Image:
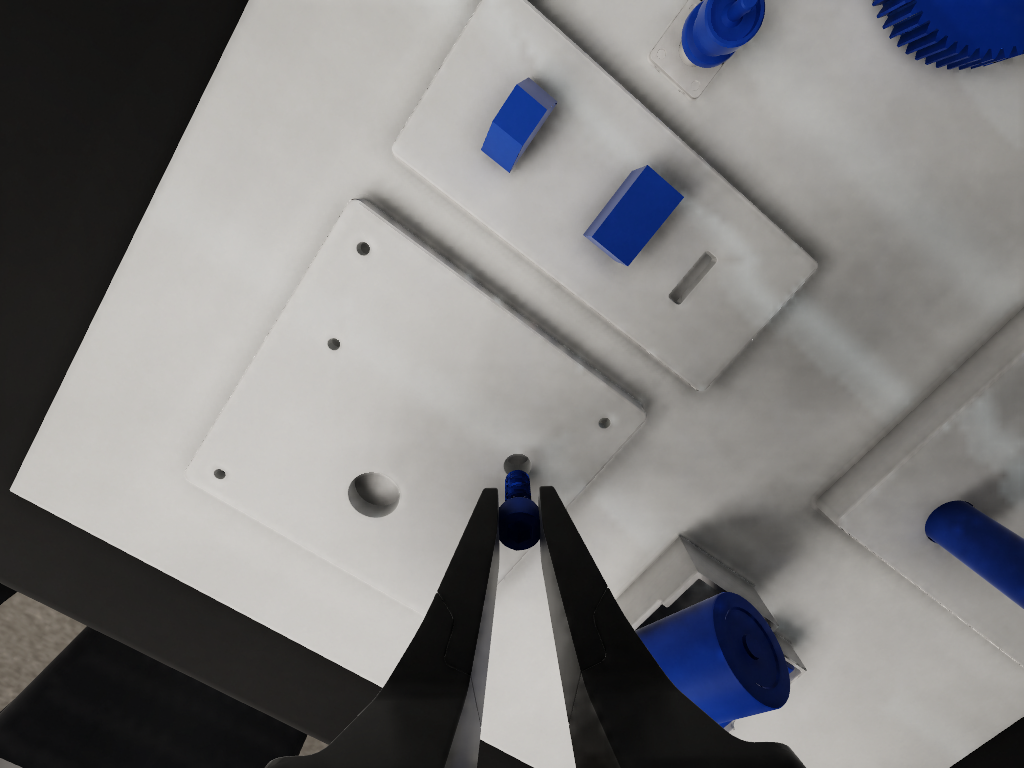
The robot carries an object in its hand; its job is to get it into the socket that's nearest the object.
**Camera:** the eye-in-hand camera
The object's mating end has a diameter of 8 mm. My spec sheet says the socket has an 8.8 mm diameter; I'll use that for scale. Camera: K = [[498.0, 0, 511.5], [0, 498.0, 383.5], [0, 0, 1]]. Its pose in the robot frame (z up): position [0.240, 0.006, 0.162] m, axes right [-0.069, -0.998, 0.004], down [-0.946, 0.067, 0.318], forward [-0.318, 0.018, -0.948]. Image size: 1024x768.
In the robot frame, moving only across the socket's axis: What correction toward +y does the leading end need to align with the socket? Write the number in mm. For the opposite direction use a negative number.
-0.3
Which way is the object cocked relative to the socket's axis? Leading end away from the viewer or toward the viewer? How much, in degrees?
0.3° toward
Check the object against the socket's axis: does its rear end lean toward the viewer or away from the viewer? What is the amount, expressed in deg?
0.3° away
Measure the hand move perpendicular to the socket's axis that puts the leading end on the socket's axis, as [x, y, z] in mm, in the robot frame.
[3.8, -0.3, 0.0]
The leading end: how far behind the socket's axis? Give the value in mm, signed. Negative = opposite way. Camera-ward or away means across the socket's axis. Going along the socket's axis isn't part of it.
3.9
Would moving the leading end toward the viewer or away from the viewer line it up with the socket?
Toward
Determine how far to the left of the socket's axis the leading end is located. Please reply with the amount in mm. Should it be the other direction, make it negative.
0.2
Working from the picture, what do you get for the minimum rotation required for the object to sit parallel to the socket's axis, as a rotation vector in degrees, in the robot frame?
[0, 0, 0]
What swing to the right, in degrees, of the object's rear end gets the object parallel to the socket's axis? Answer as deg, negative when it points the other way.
-0.4
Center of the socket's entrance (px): [517, 466]
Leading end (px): [517, 479]
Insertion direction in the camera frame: [0.00, -0.32, 0.95]
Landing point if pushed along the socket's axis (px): [517, 476]
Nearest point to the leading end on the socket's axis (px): [517, 469]
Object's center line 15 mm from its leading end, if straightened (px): [518, 504]
